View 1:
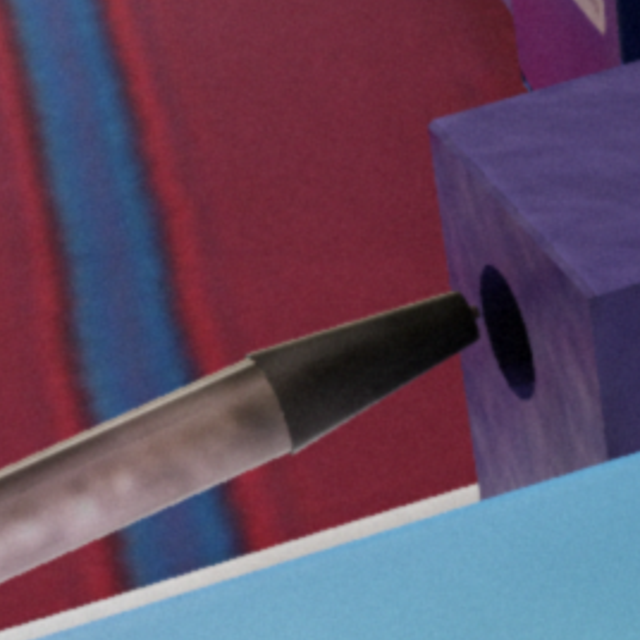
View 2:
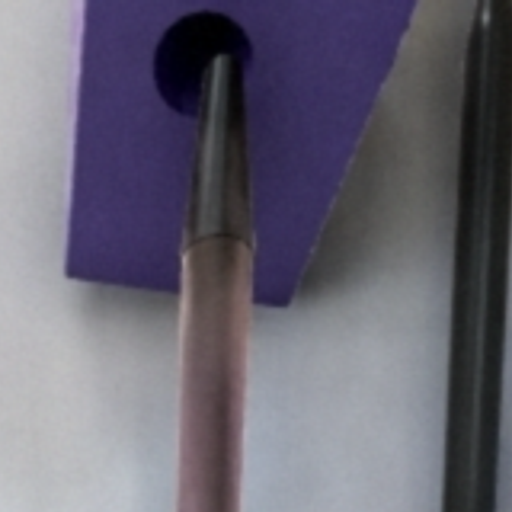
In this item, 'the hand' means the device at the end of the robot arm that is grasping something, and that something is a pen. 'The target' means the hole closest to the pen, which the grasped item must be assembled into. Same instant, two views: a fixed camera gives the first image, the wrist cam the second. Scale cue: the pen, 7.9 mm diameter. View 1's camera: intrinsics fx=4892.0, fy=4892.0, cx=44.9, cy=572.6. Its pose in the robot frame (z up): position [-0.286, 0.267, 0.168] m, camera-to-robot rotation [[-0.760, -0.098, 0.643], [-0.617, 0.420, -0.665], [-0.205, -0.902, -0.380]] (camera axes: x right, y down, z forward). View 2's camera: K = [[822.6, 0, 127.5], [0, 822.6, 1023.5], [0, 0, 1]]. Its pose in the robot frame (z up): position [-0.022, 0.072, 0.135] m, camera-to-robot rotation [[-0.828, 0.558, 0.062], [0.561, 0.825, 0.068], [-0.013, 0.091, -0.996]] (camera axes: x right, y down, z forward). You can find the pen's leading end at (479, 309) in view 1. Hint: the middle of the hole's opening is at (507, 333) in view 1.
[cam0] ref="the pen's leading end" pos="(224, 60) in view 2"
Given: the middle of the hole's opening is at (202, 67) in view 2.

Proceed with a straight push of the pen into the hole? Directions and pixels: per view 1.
No. Swing the pen's tail end 8 degrees toward the top of the picture and 3 degrees nearer to the camera, pivoting on its leading end. Move the pen 2 mm toward the bottom of the picture and 3 mm further from the camera. Then guide it straight in.
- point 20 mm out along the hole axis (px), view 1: (251, 408)
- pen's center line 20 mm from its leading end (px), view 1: (231, 421)
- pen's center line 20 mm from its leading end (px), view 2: (216, 293)
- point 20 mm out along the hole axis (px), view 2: (196, 274)
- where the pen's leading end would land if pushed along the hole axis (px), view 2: (225, 34)
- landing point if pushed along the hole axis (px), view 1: (509, 300)
